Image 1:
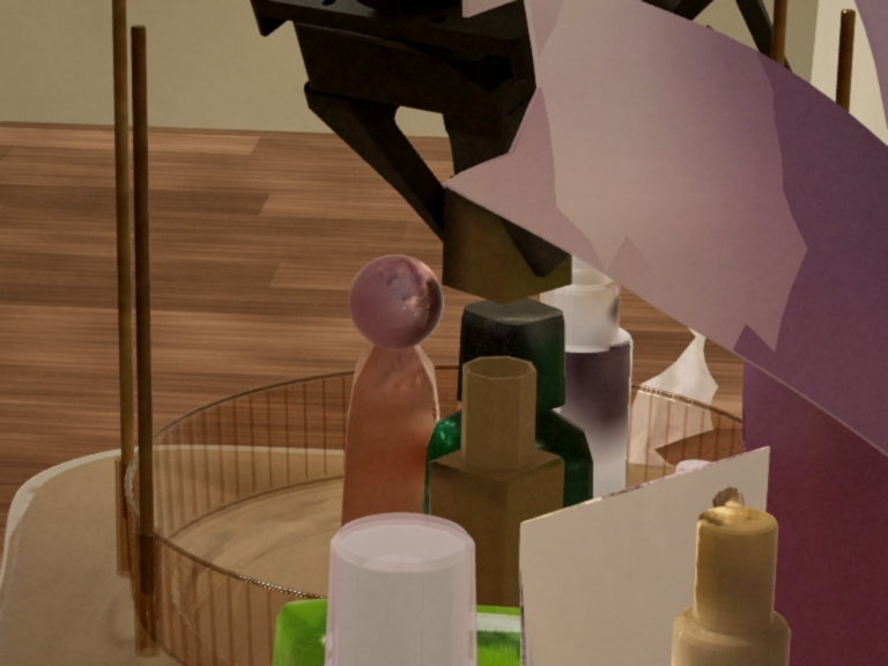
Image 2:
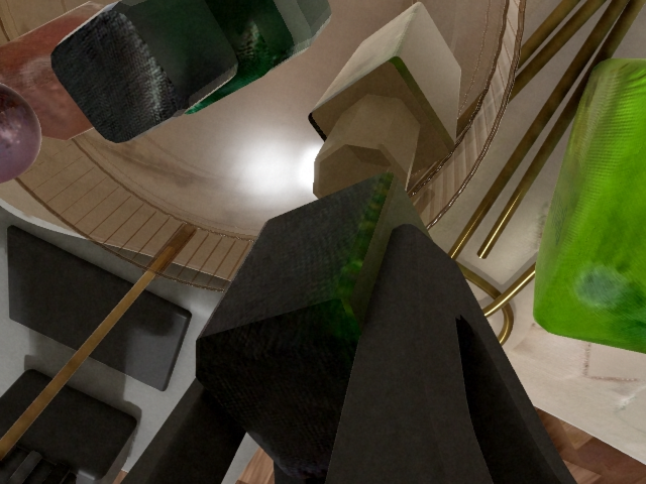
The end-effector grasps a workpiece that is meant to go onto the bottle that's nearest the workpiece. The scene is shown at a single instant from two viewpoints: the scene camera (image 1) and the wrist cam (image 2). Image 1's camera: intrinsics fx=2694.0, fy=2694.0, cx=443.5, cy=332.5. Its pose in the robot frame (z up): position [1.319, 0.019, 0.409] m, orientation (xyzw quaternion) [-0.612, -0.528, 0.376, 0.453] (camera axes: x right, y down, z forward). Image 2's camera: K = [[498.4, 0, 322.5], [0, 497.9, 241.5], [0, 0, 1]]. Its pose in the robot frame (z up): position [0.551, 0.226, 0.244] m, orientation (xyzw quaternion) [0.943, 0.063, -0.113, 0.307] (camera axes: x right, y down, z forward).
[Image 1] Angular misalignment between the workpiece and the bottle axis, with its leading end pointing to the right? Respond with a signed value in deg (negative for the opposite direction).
1

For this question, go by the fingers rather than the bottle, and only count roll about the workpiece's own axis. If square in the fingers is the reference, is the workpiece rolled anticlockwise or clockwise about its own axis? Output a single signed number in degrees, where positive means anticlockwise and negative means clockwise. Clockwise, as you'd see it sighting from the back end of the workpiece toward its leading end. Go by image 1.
-8

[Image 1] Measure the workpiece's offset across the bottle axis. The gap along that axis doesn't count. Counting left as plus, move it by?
2 mm

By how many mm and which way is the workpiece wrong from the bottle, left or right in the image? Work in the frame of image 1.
2 mm right

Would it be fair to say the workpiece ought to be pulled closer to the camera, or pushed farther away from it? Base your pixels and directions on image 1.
pushed

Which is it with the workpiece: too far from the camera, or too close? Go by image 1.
Too close to the camera, 7 mm.
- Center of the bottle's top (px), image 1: (499, 367)
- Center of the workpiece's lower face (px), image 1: (506, 283)
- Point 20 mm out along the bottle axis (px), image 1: (501, 306)
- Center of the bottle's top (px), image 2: (358, 184)
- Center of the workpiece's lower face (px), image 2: (364, 264)
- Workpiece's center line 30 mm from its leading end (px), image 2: (325, 396)
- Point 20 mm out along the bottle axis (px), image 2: (339, 230)
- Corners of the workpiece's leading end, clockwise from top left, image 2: (260, 222), (393, 168), (469, 306), (342, 337)
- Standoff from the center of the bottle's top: 29 mm
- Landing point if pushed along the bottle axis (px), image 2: (388, 188)
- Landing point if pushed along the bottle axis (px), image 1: (504, 374)
